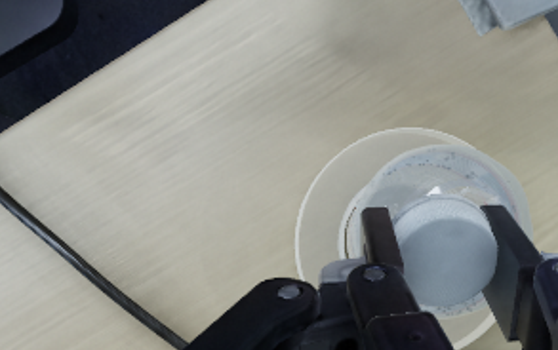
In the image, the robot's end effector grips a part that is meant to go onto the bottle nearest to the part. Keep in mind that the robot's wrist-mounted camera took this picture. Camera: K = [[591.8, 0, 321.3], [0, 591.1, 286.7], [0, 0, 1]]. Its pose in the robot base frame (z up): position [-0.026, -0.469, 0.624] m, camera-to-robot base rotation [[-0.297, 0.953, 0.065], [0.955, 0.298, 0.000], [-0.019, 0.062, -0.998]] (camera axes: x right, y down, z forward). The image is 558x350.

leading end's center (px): [436, 242]
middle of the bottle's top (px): [470, 227]
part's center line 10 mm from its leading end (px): [443, 260]
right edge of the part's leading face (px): [489, 241]
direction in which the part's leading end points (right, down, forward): [-0.02, -0.53, 0.85]

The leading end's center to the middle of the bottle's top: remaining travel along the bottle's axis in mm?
Can't tell exactly when looking along the axis: roughly 7 to 26 mm. A side view would help.
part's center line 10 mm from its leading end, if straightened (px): [443, 241]
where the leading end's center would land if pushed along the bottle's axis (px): [428, 242]
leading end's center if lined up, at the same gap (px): [481, 225]

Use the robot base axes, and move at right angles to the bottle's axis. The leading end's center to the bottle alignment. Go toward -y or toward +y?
+y

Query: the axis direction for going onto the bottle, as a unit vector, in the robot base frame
[0.00, 0.00, -1.00]

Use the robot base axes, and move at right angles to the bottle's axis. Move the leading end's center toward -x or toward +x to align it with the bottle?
-x

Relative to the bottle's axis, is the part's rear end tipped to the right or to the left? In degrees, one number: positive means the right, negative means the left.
2

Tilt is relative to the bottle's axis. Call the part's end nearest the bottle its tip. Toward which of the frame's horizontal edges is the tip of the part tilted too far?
Toward the top edge

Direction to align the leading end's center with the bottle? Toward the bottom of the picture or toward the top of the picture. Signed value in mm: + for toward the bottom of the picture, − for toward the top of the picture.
-4

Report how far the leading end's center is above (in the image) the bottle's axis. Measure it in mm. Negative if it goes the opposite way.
-4

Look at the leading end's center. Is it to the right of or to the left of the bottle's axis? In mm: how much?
12 mm left

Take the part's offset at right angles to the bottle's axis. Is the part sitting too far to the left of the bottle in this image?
Yes
